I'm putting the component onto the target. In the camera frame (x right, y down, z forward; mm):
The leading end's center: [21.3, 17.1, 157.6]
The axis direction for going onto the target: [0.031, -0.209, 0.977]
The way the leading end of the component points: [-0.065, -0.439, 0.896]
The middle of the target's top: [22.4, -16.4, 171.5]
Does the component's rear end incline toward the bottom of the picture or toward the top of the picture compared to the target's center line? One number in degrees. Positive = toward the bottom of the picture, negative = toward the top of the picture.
14
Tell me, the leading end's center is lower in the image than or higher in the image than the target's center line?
Lower
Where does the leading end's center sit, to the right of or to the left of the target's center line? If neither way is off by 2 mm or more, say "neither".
neither
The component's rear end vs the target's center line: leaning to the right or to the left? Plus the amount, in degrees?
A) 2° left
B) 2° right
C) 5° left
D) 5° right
D
